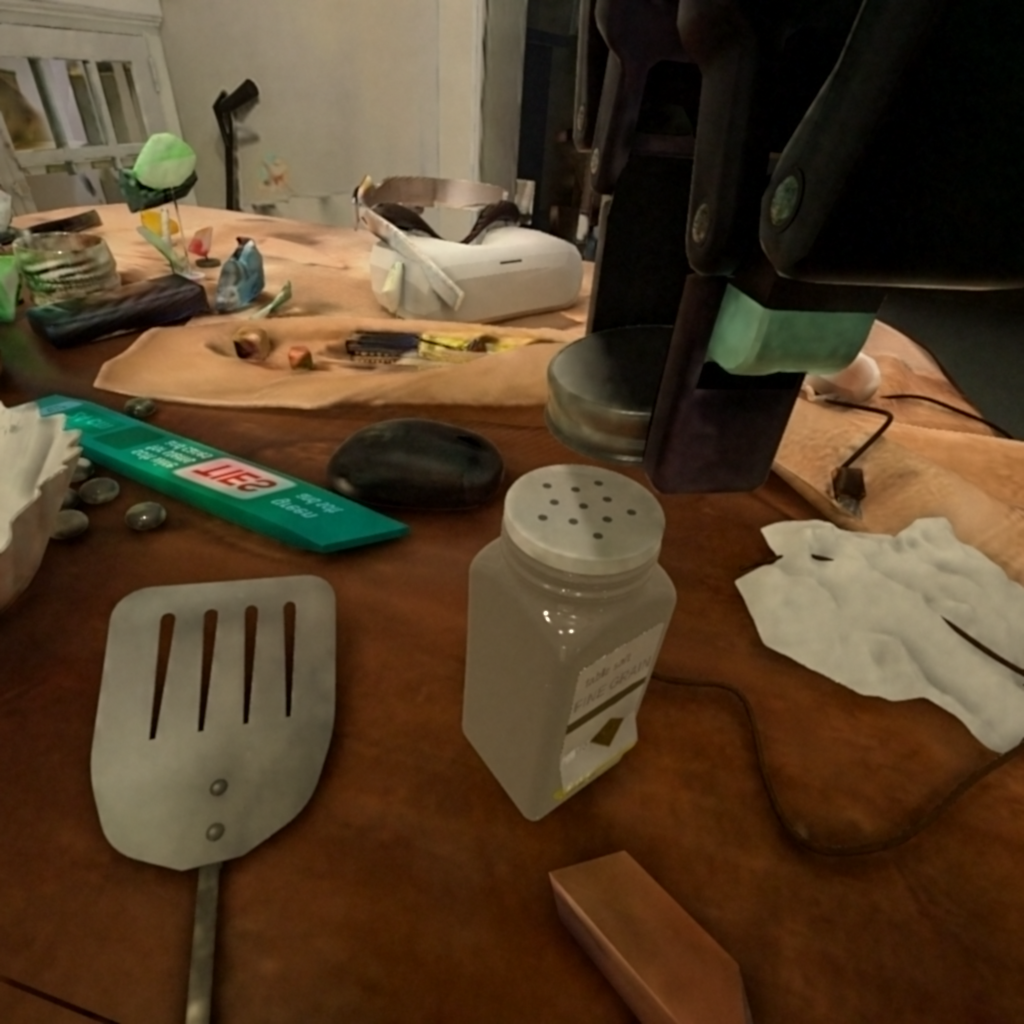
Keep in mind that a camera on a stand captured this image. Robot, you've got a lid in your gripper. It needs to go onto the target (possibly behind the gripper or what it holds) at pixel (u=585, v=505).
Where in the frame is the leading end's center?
(648, 412)

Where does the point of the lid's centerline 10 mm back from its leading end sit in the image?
(651, 368)

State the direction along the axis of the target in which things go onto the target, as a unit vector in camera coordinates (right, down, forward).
[-0.07, 0.80, 0.60]

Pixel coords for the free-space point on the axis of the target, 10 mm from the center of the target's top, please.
(591, 470)

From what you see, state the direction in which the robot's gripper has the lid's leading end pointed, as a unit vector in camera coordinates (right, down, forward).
[0.08, 0.79, 0.61]

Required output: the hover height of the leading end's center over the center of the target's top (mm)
27.0 mm

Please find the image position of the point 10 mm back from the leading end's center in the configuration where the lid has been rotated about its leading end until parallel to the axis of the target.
(658, 368)

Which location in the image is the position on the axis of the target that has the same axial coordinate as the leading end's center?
(603, 404)

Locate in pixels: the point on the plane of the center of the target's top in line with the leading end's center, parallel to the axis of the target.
(625, 512)

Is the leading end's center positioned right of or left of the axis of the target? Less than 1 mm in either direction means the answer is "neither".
Right

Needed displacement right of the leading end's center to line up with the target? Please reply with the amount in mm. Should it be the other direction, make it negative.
-9.9

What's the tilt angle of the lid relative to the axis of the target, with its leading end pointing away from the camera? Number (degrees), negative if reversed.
+3.4

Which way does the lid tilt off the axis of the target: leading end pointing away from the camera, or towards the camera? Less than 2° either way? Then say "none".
Away
